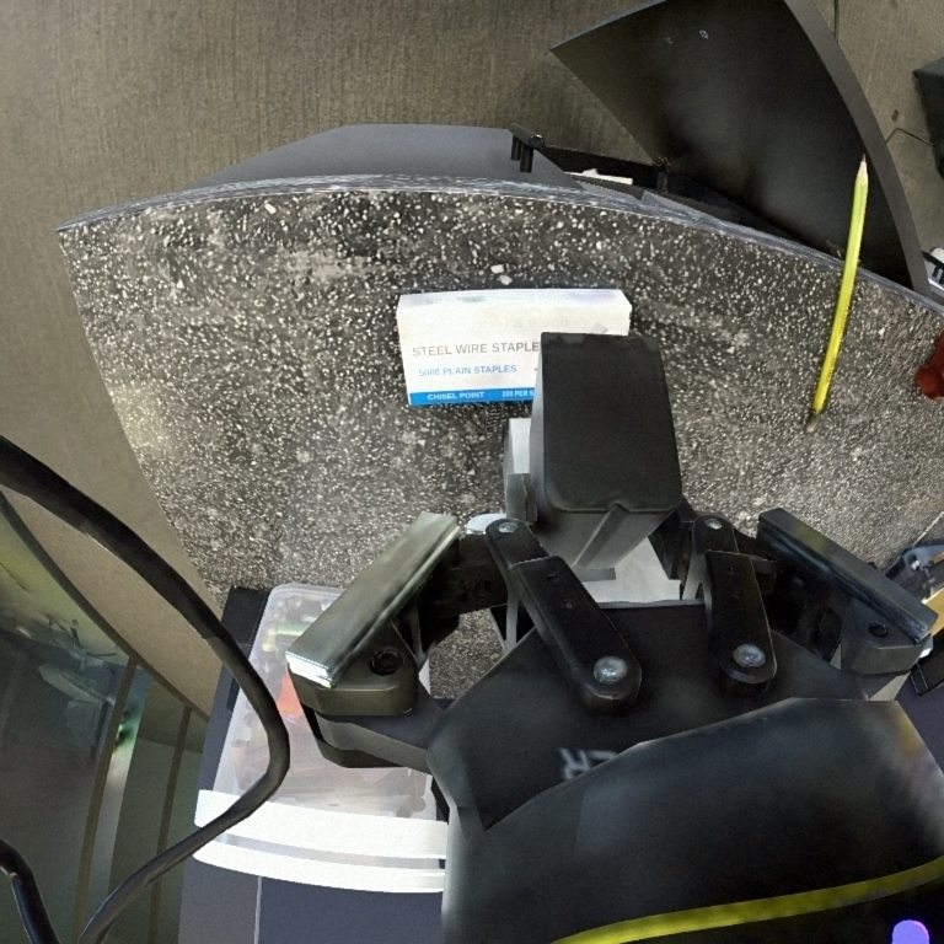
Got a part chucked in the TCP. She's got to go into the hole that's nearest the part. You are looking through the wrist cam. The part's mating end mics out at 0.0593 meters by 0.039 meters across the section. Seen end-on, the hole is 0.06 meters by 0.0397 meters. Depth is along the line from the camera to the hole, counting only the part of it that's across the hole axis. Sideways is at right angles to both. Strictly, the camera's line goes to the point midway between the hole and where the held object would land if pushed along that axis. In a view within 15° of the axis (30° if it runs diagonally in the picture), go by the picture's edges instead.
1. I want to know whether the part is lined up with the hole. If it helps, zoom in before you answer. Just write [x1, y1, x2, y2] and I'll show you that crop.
[420, 310, 780, 670]
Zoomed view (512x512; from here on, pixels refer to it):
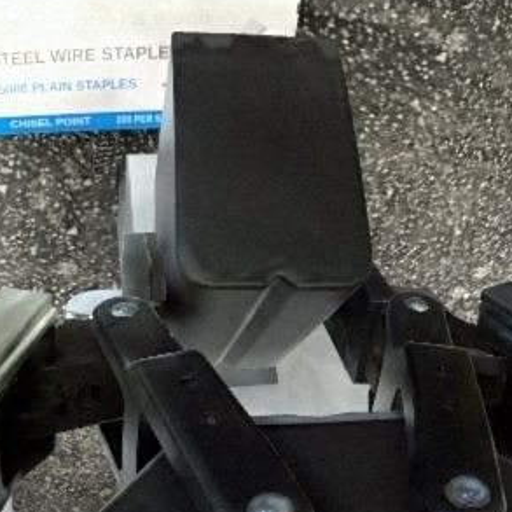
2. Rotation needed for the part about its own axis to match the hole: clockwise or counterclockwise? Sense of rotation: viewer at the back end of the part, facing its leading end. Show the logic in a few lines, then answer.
Across its leading end, its midline runs from (154, 269) to (284, 272)
Matched to the hole, that would run from (154, 273) to (283, 267)
So it's rolled about 4° clockwise
Answer: counterclockwise
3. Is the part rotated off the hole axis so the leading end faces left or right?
left
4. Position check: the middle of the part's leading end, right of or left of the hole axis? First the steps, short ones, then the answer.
Leading end at (220, 270), hole at (232, 297)
Gap along the axis ≈ 19.5 mm
Pushed straight in, it lands at (211, 299)
Its miss has a component of 19.4 px left
Scale that way ≈ 3.12 px/mm
Offset = 19.4 / 3.12 = 6.2 mm
Answer: left
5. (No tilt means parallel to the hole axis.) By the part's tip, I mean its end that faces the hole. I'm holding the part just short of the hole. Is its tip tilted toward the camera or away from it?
Away from the camera.
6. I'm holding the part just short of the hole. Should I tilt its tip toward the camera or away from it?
Toward the camera.
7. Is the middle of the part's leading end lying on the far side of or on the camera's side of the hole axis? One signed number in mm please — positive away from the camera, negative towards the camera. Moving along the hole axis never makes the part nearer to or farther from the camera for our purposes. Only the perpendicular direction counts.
-3.1
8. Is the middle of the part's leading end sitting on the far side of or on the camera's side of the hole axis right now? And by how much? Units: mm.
camera's side, 3.1 mm
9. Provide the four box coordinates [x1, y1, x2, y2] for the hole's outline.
[163, 216, 305, 390]
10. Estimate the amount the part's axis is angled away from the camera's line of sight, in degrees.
22 degrees
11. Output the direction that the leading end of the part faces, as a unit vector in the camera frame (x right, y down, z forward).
[0.05, 0.39, 0.92]
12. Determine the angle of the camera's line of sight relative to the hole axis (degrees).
28 degrees
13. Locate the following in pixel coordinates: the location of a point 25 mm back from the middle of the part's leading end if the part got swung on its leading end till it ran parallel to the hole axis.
(233, 225)
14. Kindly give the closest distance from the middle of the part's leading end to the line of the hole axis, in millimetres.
6.9 mm
